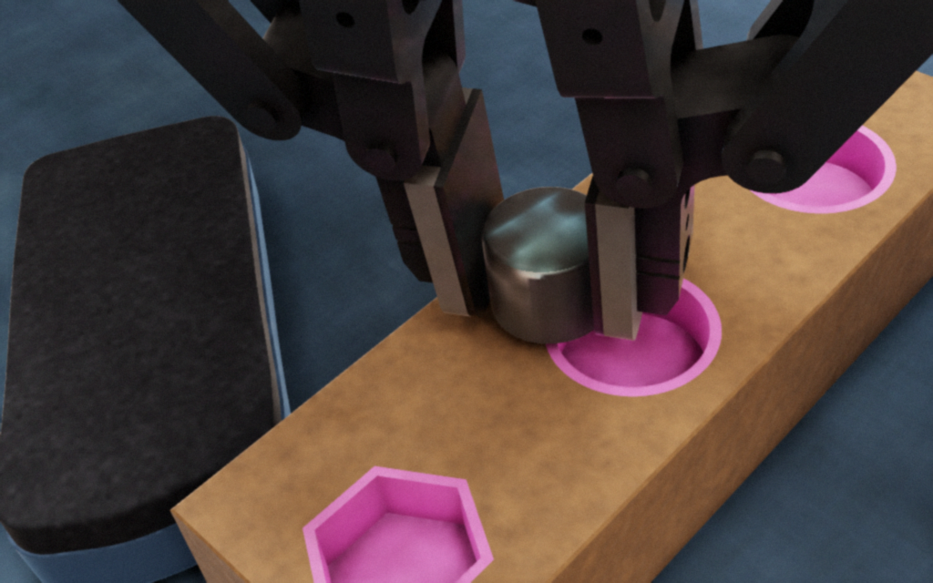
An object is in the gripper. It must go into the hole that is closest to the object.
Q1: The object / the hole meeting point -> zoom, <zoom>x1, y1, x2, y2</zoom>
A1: <zoom>290, 40, 800, 550</zoom>
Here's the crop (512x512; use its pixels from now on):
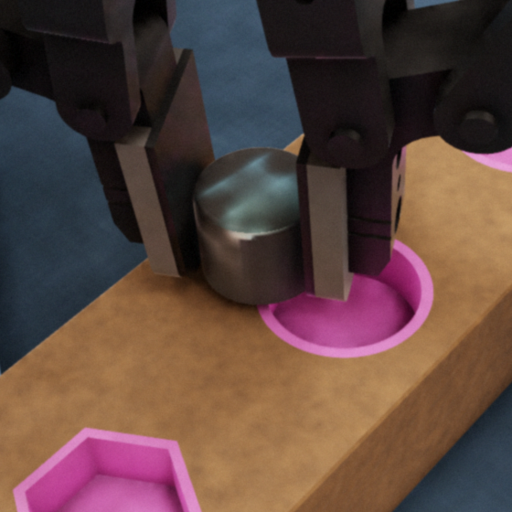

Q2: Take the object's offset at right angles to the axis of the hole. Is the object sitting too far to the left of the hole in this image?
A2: Yes

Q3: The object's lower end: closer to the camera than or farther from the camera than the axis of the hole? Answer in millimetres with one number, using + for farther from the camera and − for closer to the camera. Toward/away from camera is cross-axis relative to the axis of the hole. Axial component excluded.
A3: 6

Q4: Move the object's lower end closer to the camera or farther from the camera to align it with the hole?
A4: Closer

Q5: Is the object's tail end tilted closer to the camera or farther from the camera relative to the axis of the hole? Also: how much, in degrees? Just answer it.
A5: Closer, 1 degree

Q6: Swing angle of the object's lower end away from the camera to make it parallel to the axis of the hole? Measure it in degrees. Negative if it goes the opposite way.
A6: -1

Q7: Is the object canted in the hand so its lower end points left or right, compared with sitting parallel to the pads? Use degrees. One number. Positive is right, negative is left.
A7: 0
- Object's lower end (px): (262, 259)
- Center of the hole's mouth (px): (343, 289)
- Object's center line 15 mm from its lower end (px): (257, 200)
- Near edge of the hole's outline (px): (347, 348)
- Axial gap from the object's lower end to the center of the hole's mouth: 2 mm
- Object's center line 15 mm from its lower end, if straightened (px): (258, 199)
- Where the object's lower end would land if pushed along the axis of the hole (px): (263, 268)
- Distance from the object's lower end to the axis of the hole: 15 mm
